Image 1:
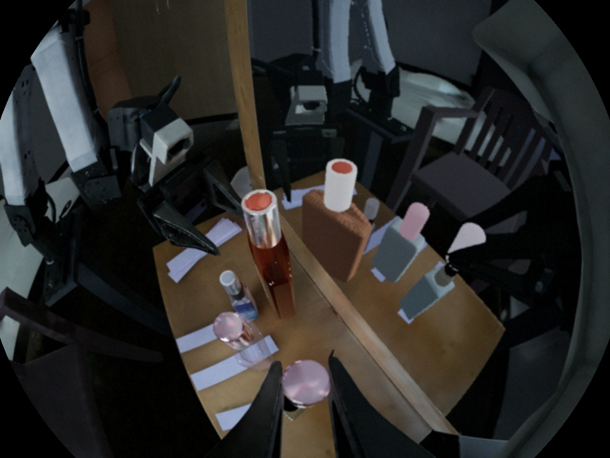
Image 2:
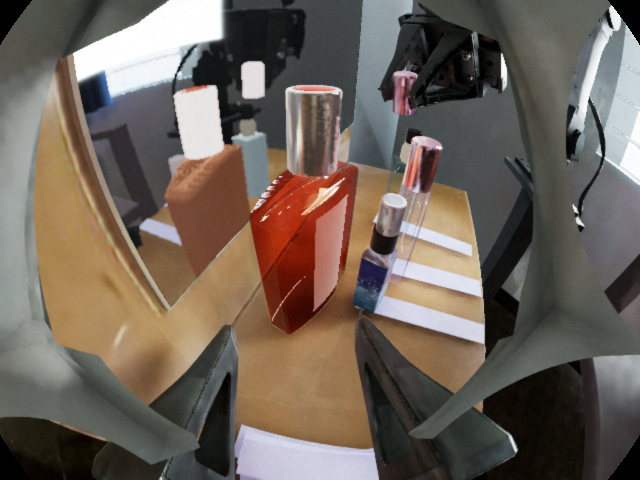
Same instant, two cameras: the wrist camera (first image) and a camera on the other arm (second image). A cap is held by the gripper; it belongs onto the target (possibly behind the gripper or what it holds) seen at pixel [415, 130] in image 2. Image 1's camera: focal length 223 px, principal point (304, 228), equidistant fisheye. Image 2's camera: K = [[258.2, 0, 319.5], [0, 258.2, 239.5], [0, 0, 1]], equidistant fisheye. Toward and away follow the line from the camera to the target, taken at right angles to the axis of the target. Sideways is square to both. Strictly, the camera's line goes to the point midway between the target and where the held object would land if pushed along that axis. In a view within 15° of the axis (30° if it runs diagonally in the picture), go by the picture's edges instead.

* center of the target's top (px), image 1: (289, 401)
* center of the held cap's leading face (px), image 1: (304, 390)
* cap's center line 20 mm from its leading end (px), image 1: (305, 385)
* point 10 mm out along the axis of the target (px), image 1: (288, 403)
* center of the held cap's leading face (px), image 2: (404, 111)
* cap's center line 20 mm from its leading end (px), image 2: (405, 87)
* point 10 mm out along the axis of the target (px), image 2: (417, 118)
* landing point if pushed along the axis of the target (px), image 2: (401, 128)
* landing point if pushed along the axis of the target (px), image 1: (304, 389)
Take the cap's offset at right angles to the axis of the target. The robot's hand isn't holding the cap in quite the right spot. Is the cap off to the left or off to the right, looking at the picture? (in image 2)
It's off to the left.
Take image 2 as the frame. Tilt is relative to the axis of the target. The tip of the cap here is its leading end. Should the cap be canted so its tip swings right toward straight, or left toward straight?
Left
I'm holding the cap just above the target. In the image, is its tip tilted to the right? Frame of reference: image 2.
Yes
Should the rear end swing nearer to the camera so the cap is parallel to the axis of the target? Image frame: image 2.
no
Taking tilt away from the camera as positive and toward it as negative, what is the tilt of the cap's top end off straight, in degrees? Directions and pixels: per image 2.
-7°
